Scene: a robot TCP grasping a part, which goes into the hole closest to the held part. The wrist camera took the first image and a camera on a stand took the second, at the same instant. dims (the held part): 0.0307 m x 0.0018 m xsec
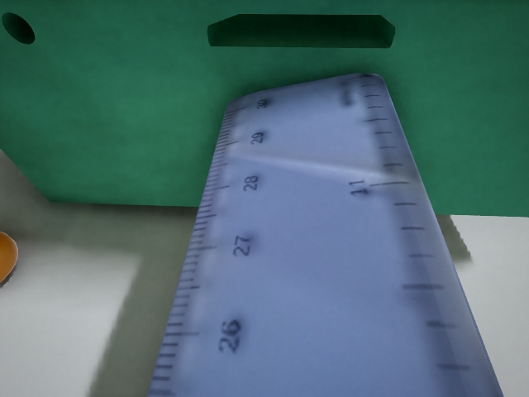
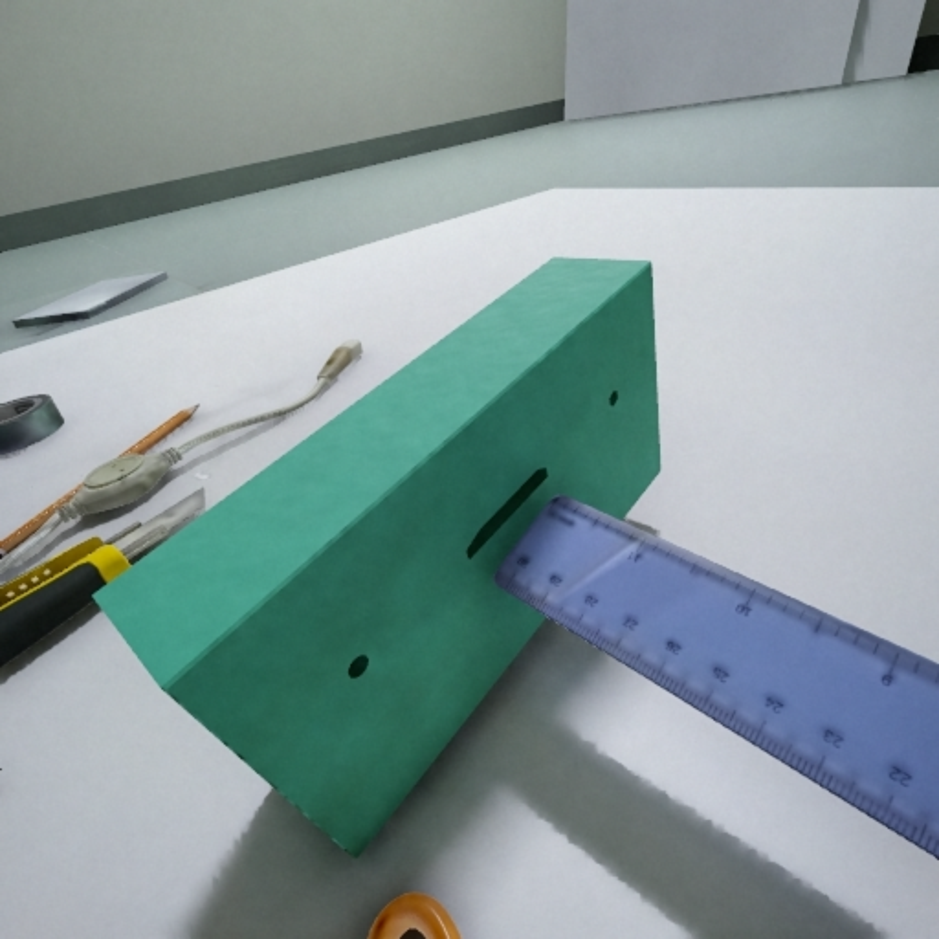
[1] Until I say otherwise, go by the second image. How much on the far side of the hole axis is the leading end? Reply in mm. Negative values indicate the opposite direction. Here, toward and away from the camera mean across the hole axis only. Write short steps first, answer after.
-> The second image: leading end at [522, 535], hole at [508, 508]
The first image: leading end at [297, 86], hole at [300, 31]
Let g be the gap along the axis, d the offset away from the second image's camera, and s the offset downward in the second image
s ≈ 5.0 mm
In the second image it looks 5.9 mm out along the axis: 0.83 g + 0.55 d - 0.01 s = 5.9
In the first image it looks 9.2 mm out along the axis: 0.28 g + 0.9 d + 0.34 s = 9.2
Solving: g = 2.1 mm, d = 7.7 mm
So: 7.7
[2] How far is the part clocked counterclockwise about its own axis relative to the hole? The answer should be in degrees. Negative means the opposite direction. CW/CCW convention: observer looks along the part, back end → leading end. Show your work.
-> Across its leading end, its midline runs from [490, 579] to [552, 492]
Matched to the hole, that would run from [486, 572] to [554, 501]
So it's rolled about 14° counterclockwise
So: 14
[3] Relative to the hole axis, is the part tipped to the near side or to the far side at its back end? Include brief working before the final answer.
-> If it were straight, the part would be seen about 59° from end-on
It's seen about 62° from end-on
Its back end leans 62 - 59 = 3° to the far side, so its leading end points to the near side
So: Far side
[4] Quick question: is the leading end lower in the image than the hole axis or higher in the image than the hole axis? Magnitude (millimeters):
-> 5.0 mm lower
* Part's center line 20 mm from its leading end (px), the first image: [297, 154]
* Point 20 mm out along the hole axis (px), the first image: [306, 80]
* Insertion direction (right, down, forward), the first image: [0.05, -0.74, 0.67]
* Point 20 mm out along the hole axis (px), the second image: [574, 535]
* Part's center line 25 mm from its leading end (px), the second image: [603, 578]
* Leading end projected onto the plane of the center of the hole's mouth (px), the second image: [516, 532]
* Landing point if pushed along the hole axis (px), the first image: [297, 81]
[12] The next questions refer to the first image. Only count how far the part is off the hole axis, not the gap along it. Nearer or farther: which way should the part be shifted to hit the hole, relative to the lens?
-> Nearer
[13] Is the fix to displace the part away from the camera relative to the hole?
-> No
